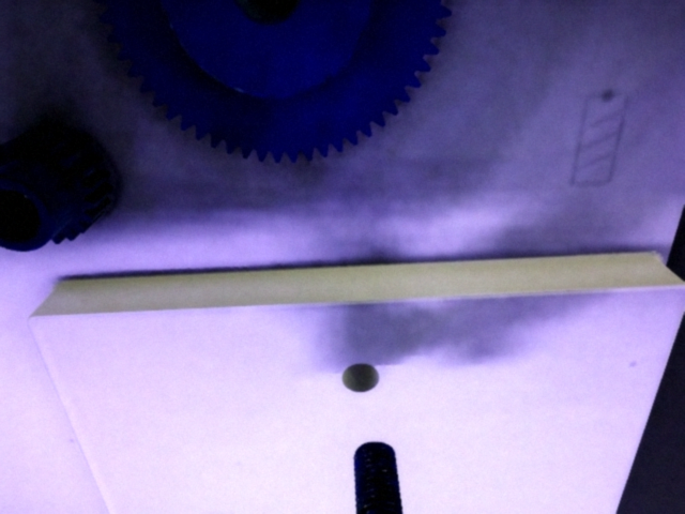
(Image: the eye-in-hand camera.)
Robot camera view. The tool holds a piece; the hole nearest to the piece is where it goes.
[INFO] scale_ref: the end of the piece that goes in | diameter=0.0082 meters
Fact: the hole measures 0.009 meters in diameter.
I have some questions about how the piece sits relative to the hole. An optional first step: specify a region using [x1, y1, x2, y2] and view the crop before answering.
[250, 284, 480, 514]
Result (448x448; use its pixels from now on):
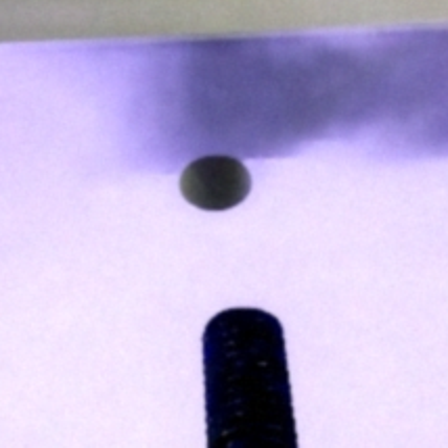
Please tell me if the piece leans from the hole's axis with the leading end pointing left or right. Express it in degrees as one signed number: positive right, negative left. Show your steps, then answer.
Leading end at [242, 331]
10 mm back along its center line: [249, 420]
If it were straight, that would be at [250, 419]
The difference has a component of 1.3 px left
At about 10.84 px/mm, that's 1.3 / 10.84 = 0.1 mm
Its tail end leans asin(0.1 / 10) = 1° that way, so its leading end points right
Answer: 1
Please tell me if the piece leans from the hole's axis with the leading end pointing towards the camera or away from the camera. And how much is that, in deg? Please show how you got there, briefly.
If it were straight, the piece would be seen about 50° from end-on
It's seen about 50° from end-on
Its tail end leans 50 - 50 = 0°
Answer: 0°
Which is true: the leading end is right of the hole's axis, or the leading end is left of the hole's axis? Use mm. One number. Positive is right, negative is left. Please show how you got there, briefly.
Leading end at [242, 331], hole at [215, 184]
Gap along the axis ≈ 24.9 mm
Pushed straight in, it lands at [227, 165]
Its miss has a component of 13.8 px right
Scale that way ≈ 8.04 px/mm
Offset = 13.8 / 8.04 = 1.7 mm
Answer: 1.7
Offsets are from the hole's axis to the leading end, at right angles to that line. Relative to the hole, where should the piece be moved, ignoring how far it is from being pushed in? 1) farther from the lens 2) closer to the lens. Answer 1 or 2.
1
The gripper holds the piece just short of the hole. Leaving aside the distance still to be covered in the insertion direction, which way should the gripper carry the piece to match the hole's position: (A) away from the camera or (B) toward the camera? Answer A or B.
A
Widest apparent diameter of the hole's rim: 72 px
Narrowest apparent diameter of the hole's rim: 54 px
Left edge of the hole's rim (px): [179, 186]
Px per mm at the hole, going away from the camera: 6.1
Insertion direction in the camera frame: [-0.02, -0.48, 0.88]
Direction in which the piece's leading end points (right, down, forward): [0.00, -0.48, 0.88]
